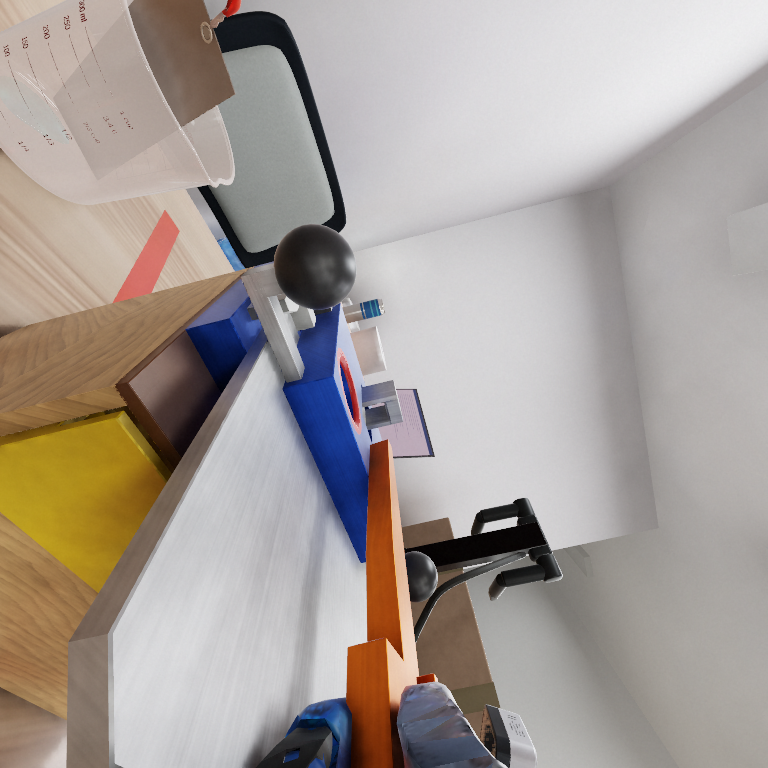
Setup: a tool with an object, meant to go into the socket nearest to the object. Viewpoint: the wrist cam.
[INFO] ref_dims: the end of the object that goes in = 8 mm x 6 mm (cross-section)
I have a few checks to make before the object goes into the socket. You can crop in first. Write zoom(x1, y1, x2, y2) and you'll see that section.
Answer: zoom(310, 390, 440, 520)
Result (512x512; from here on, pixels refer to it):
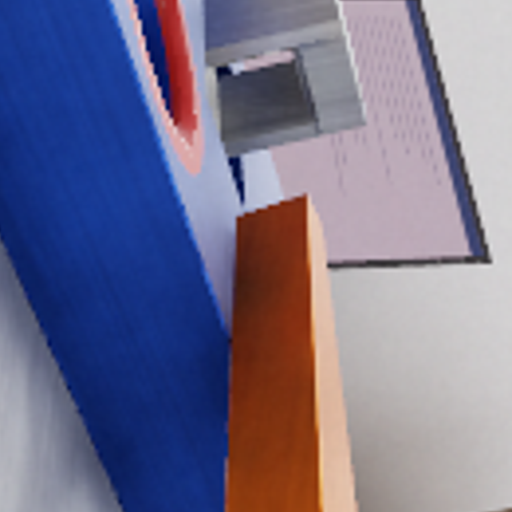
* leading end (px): (278, 220)
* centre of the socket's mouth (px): (255, 96)
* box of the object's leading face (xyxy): [233, 190, 323, 249]
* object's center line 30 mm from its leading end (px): (296, 450)
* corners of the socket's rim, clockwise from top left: (198, 73), (293, 51), (311, 118), (219, 139)
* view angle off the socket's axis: 35°
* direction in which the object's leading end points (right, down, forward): [-0.06, -0.50, 0.86]
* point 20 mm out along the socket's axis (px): (265, 205)
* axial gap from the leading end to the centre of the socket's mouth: 22.7 mm
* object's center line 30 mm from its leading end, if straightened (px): (302, 451)
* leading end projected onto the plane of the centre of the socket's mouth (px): (265, 94)
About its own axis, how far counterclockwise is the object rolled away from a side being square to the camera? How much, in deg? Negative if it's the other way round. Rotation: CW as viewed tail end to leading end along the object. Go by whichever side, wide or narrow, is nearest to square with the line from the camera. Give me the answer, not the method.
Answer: +17
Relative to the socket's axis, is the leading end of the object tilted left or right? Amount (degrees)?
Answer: right, 1°
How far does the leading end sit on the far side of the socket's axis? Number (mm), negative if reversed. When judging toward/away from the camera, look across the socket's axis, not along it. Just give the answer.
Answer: -0.1
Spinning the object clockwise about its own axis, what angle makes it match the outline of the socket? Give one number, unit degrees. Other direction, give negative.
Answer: +7
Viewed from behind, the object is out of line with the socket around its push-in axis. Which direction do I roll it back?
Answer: Clockwise
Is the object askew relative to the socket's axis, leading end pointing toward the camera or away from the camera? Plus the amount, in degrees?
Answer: 0°
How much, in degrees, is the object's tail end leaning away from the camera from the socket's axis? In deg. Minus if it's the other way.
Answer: 0
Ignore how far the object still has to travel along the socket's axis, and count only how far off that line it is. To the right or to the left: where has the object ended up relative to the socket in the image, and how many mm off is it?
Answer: To the right, 1.2 mm
